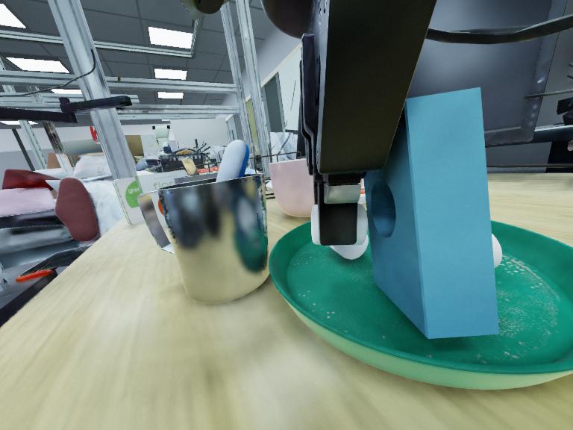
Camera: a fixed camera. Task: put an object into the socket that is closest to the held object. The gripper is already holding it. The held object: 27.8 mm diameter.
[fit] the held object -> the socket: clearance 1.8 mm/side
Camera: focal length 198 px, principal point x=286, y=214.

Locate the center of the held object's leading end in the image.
x=361, y=224

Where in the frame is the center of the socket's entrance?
x=381, y=208

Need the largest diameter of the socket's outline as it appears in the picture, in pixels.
59

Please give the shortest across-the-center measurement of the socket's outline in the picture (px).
24

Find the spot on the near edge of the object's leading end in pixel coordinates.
x=369, y=224

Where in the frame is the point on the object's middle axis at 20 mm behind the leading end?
x=331, y=224

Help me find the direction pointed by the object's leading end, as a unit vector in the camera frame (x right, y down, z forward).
[1.00, 0.00, -0.03]

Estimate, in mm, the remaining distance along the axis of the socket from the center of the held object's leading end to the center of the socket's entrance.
4 mm

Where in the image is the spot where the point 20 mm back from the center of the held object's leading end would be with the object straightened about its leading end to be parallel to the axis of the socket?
x=331, y=227

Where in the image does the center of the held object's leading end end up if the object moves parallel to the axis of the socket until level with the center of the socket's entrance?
x=367, y=223

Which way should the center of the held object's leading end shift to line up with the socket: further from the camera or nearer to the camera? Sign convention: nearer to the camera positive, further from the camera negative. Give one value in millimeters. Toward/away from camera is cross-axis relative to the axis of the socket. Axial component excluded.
26

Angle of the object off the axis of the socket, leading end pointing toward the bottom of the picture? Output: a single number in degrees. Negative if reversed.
6.4

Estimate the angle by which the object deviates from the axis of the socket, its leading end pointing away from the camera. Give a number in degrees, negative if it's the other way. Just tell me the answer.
2.8

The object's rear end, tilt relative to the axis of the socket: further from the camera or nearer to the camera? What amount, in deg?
2.8° nearer

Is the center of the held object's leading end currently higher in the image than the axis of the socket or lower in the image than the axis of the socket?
Lower
